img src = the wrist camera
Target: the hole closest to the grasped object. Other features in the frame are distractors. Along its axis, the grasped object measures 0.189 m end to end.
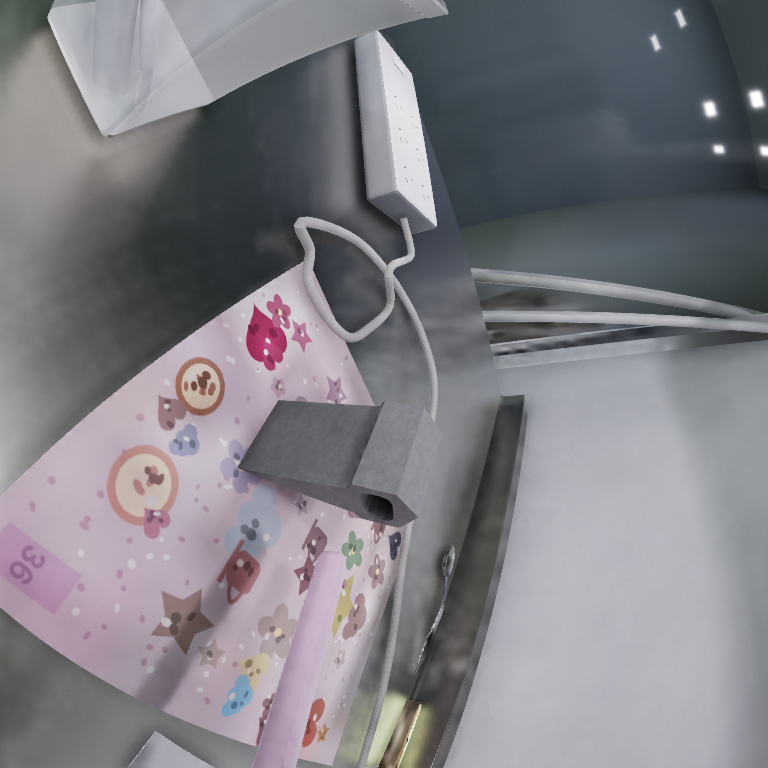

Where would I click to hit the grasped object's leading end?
[333, 560]
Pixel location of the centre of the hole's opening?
[376, 507]
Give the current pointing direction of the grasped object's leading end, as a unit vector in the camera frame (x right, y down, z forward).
[0.14, -0.46, 0.88]
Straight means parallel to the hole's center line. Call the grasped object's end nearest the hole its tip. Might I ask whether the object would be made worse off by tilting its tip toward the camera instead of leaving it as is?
No
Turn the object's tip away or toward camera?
toward
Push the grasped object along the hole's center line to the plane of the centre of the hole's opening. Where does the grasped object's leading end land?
[356, 501]
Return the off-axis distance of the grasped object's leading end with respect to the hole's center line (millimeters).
7.4
